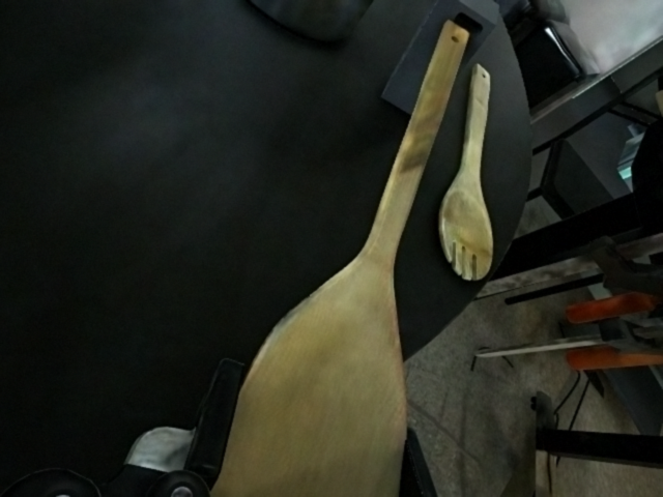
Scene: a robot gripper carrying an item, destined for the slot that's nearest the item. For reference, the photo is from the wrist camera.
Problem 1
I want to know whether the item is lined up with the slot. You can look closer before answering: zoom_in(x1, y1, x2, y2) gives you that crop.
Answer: zoom_in(400, 0, 510, 110)
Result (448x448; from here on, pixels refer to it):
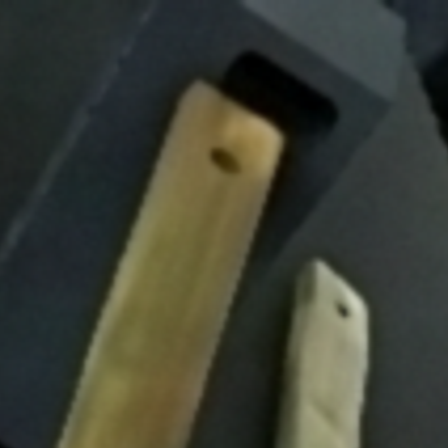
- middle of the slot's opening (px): (276, 104)
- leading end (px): (231, 120)
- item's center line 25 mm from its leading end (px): (206, 196)
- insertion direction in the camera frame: [0.32, -0.77, 0.56]
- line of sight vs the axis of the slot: 20°
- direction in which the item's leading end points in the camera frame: [0.34, -0.79, 0.50]
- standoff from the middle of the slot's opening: 3.9 mm
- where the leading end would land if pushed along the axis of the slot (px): (234, 111)
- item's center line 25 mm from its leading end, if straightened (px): (212, 186)
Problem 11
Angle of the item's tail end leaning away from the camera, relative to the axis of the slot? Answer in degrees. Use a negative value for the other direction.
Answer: 4
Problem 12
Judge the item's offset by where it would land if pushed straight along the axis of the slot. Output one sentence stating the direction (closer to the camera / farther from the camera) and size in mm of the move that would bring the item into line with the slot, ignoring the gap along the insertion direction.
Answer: Move it 1.9 mm closer to the camera.
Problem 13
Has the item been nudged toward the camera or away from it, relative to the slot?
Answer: Away from it
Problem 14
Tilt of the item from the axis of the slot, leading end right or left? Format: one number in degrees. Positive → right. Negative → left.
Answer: 1
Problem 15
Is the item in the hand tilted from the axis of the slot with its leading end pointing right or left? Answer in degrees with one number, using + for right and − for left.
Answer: 1
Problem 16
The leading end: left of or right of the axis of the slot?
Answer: left
